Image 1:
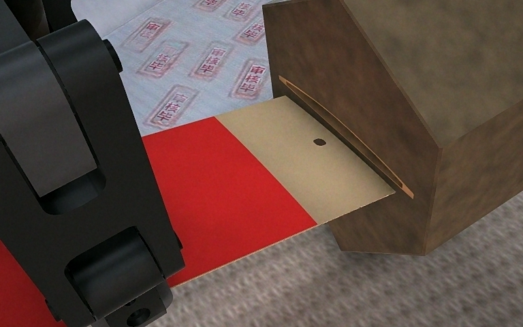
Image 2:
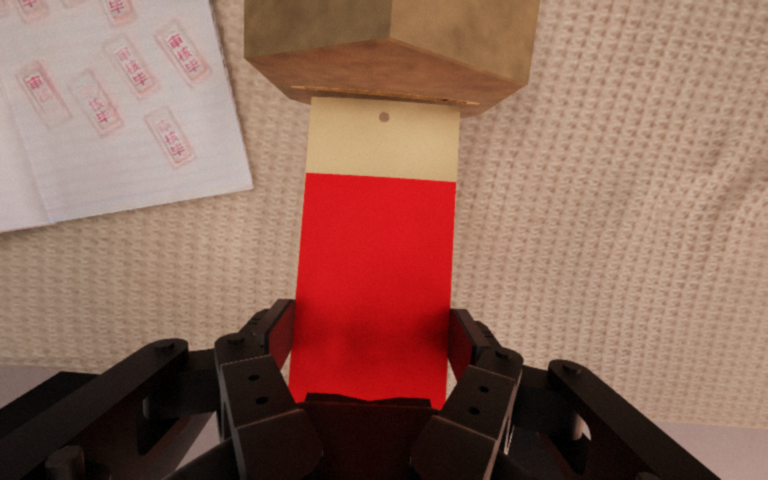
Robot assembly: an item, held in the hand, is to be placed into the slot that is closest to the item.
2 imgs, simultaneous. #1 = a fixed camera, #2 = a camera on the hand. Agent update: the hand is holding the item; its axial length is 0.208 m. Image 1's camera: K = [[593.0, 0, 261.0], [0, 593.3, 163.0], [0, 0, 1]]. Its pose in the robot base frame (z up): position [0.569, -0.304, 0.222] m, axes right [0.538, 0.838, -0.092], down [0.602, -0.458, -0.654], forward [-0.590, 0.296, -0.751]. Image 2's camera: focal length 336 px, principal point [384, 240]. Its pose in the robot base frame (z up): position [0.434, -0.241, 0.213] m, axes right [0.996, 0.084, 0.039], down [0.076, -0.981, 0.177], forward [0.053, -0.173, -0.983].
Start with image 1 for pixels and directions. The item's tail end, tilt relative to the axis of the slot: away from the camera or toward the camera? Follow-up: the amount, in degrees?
Toward, 12°
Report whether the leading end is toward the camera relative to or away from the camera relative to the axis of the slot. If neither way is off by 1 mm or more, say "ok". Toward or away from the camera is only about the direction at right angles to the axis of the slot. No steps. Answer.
Away
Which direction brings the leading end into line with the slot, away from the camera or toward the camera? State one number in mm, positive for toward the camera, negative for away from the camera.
4
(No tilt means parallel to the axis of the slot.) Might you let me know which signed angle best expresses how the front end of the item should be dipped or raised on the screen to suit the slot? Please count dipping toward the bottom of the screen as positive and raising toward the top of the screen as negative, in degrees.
-8°
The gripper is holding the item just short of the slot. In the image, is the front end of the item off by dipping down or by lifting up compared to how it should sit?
down
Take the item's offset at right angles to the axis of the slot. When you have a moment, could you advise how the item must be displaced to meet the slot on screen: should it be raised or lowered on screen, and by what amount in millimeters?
Raised, 4 mm
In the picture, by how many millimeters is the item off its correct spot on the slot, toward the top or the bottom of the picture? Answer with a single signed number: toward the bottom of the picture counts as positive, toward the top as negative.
+4 mm
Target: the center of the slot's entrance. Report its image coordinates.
[338, 126]
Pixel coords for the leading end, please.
[336, 138]
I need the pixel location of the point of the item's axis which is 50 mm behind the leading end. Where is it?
[229, 175]
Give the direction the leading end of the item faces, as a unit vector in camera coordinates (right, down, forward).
[0.83, -0.29, 0.47]
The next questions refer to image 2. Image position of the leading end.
[386, 100]
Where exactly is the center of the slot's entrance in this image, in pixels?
[385, 94]
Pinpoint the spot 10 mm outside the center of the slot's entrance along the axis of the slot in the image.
[383, 117]
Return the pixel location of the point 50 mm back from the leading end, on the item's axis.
[379, 206]
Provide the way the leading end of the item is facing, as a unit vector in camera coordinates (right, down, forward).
[0.06, -1.00, 0.07]
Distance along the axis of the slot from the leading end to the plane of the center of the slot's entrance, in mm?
2 mm
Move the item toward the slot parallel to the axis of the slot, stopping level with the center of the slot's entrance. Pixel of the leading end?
[386, 97]
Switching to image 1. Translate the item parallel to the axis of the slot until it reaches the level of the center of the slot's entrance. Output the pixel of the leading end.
[339, 136]
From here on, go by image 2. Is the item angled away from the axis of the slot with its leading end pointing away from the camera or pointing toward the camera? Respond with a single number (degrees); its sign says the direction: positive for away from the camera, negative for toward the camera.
14
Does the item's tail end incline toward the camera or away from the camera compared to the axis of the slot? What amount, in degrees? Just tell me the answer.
Toward, 14°
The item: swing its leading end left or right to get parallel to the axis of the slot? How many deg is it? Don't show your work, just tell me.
Right, 1°
